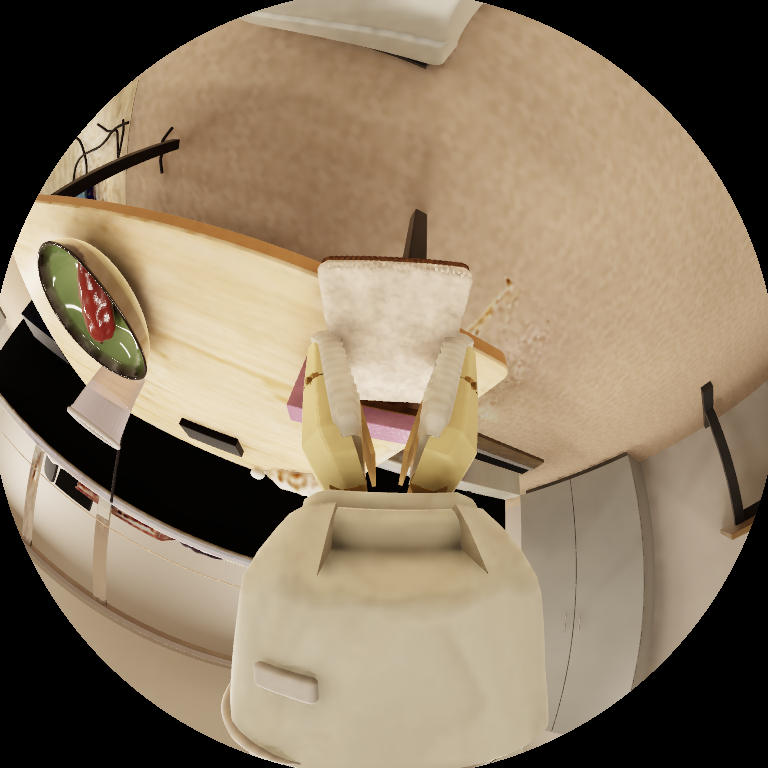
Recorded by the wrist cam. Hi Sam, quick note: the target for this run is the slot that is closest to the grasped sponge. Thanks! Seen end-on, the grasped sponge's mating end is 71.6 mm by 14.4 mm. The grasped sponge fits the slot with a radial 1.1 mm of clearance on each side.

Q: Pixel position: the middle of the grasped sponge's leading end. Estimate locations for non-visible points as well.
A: (389, 395)
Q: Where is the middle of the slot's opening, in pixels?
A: (387, 400)
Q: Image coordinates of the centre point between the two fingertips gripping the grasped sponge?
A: (392, 336)
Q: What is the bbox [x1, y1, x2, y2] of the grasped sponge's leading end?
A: [341, 385, 436, 404]
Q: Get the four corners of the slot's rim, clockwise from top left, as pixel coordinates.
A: (342, 382), (434, 401), (434, 419), (337, 400)
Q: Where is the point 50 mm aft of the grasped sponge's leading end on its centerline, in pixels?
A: (391, 346)
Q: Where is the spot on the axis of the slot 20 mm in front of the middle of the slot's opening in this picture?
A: (391, 385)
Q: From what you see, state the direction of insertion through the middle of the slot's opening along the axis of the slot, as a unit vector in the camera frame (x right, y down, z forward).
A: [-0.14, 0.58, 0.80]
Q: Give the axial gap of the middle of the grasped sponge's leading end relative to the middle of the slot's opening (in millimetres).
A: 7.9 mm
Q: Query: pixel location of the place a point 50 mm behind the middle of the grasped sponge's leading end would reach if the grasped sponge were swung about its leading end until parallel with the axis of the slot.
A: (402, 348)
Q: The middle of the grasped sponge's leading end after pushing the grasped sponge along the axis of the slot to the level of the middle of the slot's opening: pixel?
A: (387, 401)
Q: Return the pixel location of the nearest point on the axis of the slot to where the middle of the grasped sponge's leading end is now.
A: (389, 395)
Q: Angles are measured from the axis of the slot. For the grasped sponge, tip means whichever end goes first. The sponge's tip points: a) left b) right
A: b
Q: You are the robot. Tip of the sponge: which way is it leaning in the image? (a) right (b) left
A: a
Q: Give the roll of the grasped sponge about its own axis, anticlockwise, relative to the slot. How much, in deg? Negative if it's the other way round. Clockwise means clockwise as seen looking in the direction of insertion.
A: 6
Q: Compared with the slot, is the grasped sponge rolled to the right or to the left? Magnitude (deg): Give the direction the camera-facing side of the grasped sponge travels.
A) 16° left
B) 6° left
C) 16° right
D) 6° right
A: D
